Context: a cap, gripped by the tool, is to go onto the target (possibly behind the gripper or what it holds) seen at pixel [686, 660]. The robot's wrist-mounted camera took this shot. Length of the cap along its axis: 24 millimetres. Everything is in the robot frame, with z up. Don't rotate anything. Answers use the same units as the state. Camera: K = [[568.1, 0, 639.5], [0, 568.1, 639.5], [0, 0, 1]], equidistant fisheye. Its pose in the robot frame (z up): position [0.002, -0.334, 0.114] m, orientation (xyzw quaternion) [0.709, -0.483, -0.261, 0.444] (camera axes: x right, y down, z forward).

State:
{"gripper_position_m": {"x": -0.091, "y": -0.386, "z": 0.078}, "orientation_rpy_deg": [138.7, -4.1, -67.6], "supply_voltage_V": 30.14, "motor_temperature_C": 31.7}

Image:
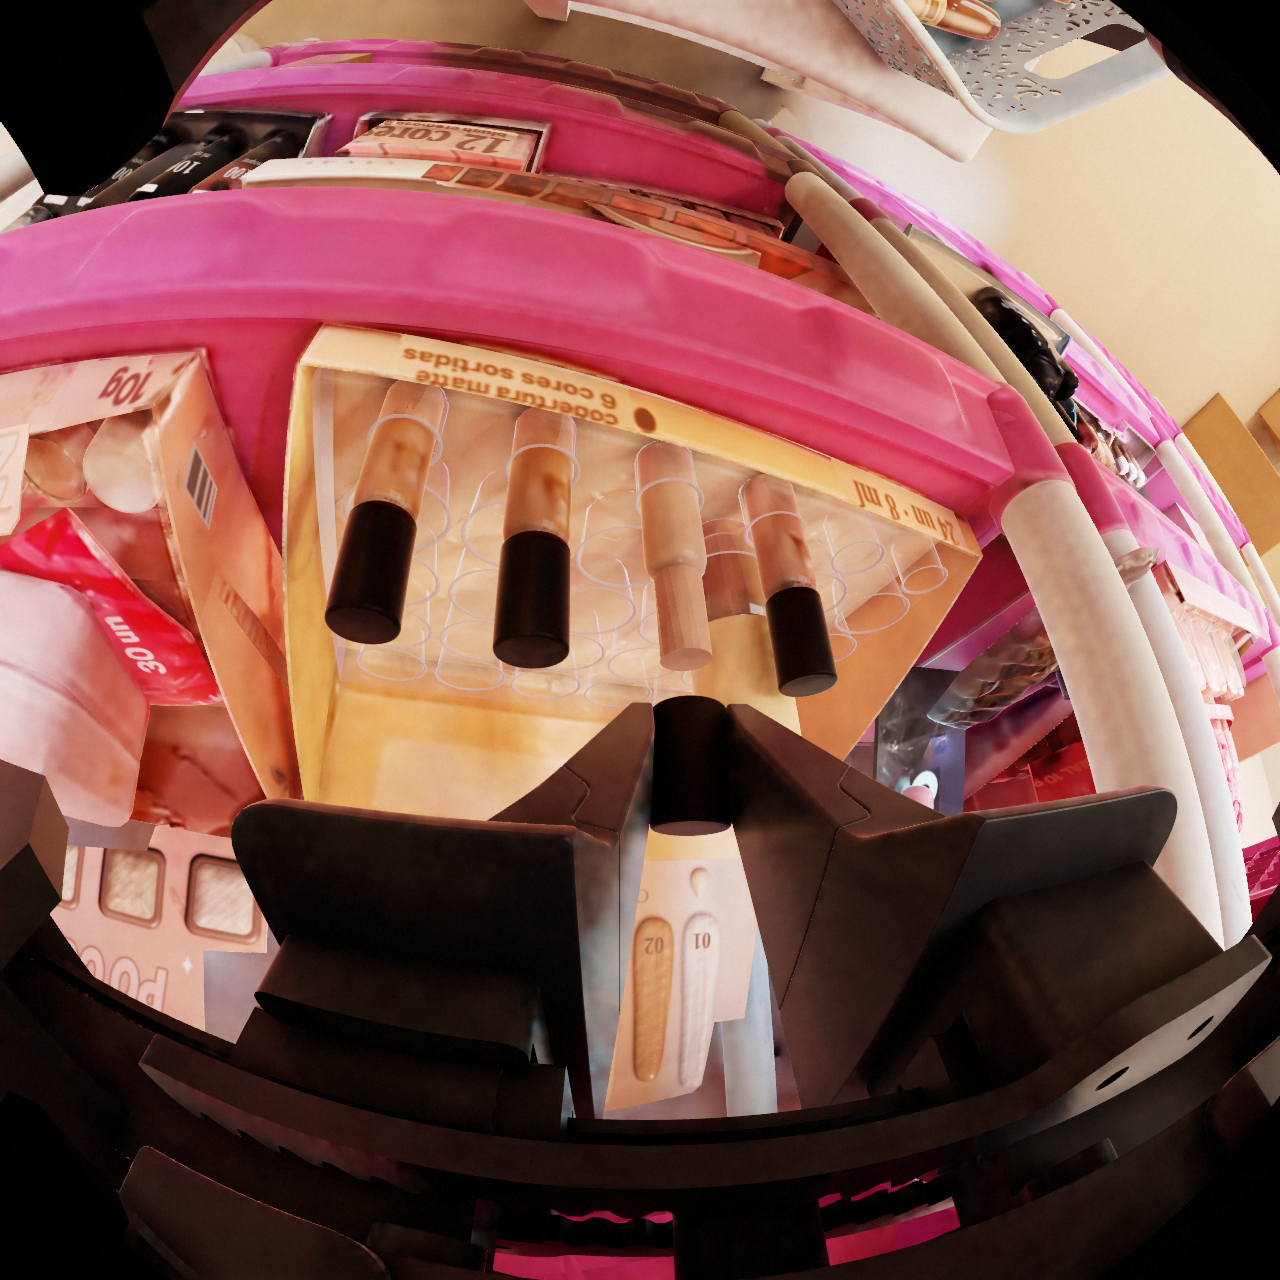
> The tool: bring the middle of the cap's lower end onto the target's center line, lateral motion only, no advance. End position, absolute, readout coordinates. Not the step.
{"x": -0.093, "y": -0.388, "z": 0.078}
